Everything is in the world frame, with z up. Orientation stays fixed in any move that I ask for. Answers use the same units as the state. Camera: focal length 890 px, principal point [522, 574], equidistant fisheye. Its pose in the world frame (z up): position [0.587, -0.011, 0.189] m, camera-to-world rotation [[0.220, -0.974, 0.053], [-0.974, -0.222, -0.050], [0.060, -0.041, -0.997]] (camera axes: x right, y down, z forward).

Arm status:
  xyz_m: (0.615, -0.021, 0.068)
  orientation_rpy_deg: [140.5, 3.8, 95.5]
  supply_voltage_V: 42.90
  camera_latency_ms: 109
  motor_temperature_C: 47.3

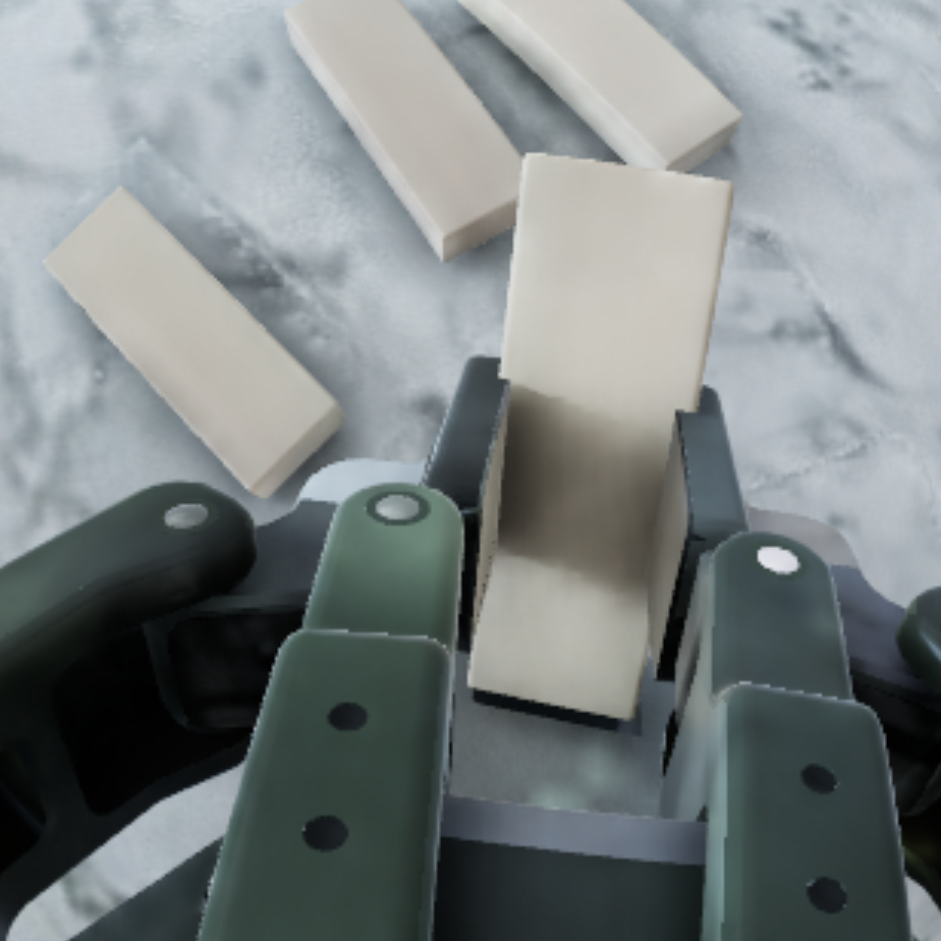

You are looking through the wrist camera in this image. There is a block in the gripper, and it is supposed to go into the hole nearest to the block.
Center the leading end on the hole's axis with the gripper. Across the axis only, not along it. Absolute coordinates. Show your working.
Now at (0.615, -0.021, 0.068)
Move by (0.000, -0.001, 0.000)
x: 0.615 + 0.000 = 0.615
y: -0.021 - 0.001 = -0.022
z: 0.068 + 0.000 = 0.068
Final answer: (0.615, -0.022, 0.068)
